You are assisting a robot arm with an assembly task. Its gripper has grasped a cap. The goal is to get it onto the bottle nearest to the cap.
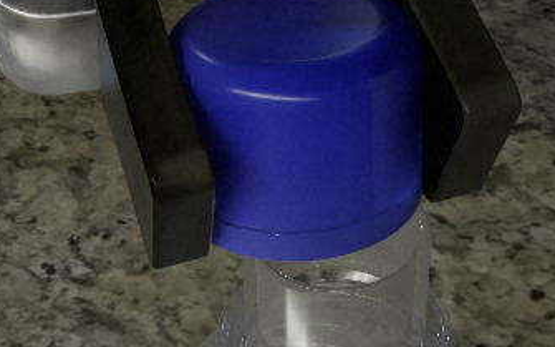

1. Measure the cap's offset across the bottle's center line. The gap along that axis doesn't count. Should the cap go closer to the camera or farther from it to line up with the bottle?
Farther

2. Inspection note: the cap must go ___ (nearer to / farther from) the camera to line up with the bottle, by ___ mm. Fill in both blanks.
Farther from, 1 mm

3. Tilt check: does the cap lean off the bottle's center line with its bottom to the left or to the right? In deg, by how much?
Right, 2.1 deg

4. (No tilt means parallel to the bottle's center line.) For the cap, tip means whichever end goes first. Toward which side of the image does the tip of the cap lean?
Right

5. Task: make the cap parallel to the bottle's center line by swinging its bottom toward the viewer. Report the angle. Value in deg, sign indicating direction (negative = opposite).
-4.8

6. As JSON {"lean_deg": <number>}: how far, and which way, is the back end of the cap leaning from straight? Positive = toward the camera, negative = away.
{"lean_deg": -4.8}
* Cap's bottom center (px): (300, 189)
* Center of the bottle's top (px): (336, 230)
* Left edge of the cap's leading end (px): (179, 193)
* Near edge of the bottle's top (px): (337, 297)
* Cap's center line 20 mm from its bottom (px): (292, 46)
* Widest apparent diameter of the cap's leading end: 243 px
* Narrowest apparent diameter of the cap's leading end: 136 px
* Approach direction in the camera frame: [0.02, 0.78, 0.63]
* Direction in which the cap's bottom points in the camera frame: [0.06, 0.82, 0.56]

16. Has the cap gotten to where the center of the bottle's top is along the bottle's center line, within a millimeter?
No
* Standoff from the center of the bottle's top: 8 mm
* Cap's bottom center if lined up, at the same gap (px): (336, 182)
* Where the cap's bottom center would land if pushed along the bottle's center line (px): (301, 237)
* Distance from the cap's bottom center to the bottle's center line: 5 mm
